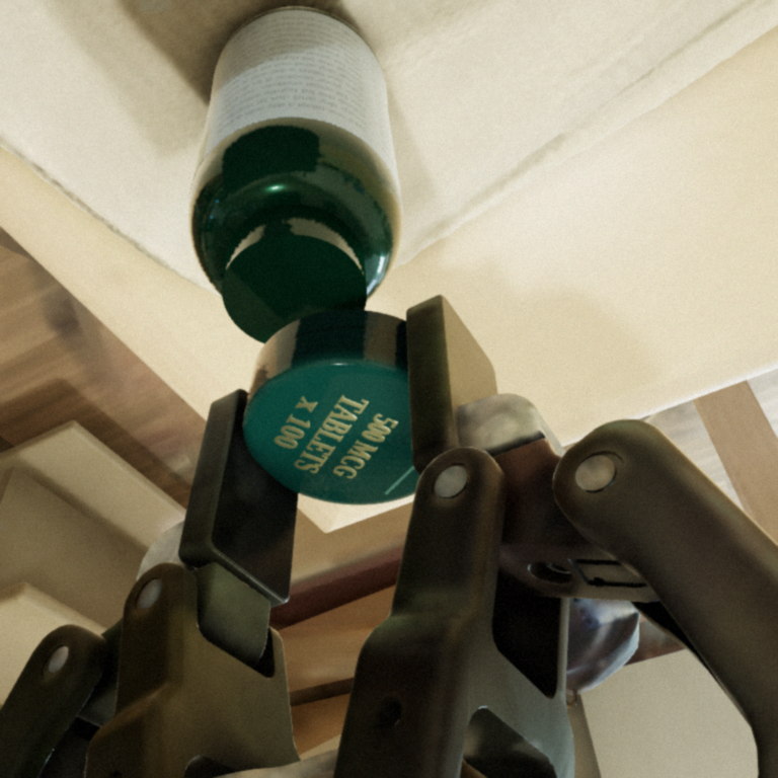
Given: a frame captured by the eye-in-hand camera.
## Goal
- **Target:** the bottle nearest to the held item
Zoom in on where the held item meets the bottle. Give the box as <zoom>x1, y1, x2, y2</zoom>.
<zoom>110, 110, 520, 520</zoom>
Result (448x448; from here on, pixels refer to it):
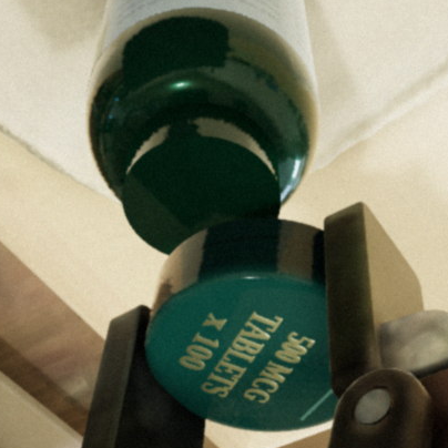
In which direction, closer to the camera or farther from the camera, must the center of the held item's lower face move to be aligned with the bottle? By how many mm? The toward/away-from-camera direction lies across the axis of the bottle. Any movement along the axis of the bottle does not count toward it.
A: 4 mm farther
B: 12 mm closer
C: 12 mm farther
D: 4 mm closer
D
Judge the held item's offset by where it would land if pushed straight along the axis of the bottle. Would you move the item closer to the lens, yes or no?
Yes
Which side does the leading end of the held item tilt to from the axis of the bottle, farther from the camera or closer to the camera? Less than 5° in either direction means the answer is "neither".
neither
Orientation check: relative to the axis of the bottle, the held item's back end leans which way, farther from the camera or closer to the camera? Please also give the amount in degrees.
0°
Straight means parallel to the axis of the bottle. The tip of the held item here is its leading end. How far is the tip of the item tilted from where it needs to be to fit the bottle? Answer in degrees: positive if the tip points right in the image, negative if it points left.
+5°
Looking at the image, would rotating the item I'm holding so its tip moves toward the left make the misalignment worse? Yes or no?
No
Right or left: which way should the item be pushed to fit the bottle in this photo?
It should be pushed to the left.
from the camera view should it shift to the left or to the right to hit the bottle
to the left
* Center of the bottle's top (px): [202, 203]
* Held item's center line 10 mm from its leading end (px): [265, 345]
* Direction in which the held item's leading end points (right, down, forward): [0.03, -0.71, 0.71]
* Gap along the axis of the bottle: 24 mm
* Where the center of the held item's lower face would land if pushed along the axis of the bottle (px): [264, 217]
